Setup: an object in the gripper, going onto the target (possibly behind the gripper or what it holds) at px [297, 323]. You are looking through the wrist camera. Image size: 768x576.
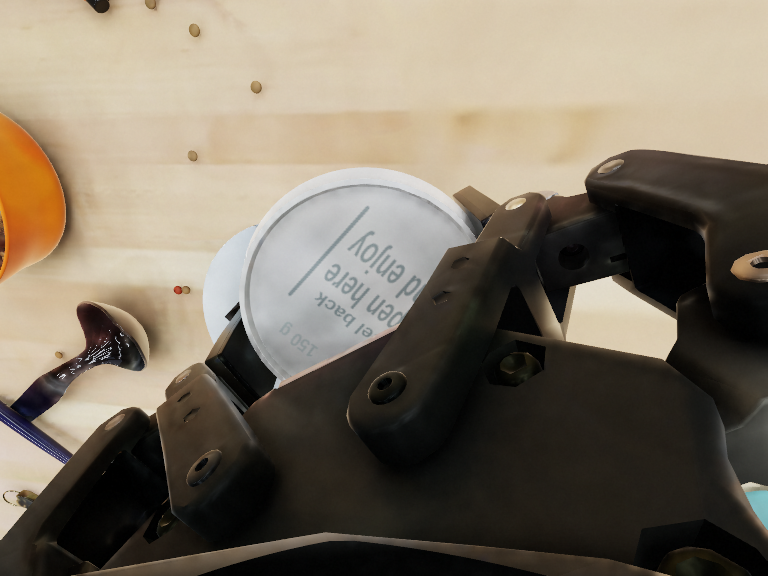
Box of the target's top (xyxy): [201, 219, 401, 409]

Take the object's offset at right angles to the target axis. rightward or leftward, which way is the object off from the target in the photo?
rightward
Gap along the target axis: 7 mm
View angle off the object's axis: 22.2 degrees

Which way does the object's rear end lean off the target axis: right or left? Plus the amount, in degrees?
Right, 10.6 degrees

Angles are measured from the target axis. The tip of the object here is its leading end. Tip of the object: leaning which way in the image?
Left
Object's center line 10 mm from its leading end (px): [366, 309]
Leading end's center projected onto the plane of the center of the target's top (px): [372, 288]

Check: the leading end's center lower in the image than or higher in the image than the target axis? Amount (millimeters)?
Higher, 16 mm

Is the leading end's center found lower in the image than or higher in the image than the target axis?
Higher
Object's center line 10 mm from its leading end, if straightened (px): [360, 309]
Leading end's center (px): [367, 296]
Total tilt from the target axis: 10.6 degrees
